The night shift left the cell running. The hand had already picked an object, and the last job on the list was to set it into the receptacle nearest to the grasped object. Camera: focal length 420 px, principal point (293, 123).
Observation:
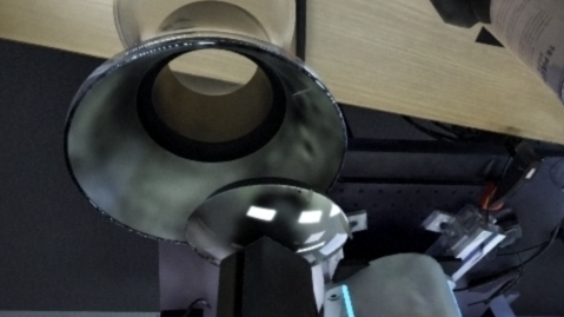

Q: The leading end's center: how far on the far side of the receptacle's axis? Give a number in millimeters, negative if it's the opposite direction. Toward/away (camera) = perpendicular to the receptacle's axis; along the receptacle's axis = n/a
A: +21.2
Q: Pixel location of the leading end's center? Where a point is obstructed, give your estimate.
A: (268, 216)
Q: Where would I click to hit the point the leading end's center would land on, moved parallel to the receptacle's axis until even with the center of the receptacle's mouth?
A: (266, 203)
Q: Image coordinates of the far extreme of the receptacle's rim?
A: (223, 241)
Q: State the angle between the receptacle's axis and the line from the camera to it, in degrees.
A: 44 deg
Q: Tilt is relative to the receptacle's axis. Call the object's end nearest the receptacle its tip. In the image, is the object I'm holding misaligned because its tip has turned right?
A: Yes
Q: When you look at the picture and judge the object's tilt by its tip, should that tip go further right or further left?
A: The tip should go further left.
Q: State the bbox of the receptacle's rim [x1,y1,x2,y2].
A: [68, 45, 339, 242]
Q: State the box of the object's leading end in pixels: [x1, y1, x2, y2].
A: [199, 172, 335, 251]
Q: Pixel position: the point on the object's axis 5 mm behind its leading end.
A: (268, 229)
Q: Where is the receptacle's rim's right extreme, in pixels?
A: (339, 150)
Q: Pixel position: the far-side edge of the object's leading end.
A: (269, 251)
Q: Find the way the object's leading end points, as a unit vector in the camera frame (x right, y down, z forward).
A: [-0.04, -0.68, 0.73]
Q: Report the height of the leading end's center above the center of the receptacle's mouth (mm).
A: 5.4 mm
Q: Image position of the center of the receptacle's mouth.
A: (212, 162)
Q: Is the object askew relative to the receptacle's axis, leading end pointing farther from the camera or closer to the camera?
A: Closer
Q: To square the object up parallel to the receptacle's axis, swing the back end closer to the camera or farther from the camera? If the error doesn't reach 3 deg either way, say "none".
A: Closer
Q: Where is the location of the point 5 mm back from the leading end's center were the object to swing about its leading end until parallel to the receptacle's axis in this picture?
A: (270, 228)
